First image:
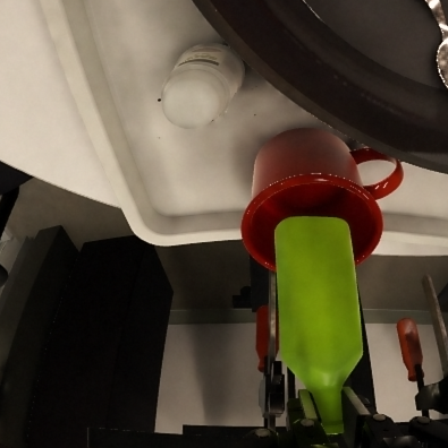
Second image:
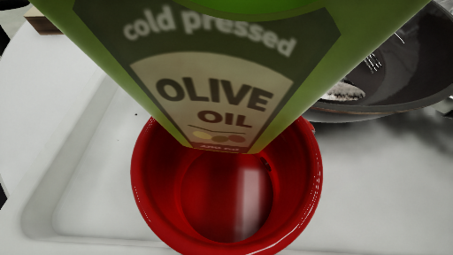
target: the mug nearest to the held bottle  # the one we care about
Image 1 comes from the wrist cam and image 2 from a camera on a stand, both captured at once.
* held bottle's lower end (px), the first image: (311, 229)
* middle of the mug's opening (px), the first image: (313, 235)
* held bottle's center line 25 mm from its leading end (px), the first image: (315, 266)
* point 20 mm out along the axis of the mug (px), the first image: (315, 258)
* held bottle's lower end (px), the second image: (223, 123)
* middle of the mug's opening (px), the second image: (226, 147)
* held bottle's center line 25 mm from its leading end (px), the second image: (223, 101)
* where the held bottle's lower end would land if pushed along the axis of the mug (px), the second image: (223, 128)
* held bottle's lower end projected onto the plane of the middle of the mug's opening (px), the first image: (311, 223)

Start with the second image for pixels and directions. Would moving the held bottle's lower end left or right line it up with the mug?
right

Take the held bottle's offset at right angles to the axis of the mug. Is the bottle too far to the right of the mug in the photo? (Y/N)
N

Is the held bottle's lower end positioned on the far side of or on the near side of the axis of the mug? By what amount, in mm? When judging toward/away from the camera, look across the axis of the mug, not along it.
10.9 mm to the far side

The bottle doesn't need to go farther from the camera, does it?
No, it doesn't.

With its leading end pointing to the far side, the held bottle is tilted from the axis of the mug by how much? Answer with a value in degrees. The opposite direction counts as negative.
16

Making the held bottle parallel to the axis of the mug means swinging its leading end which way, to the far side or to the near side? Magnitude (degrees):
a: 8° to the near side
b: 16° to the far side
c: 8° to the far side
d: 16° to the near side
d
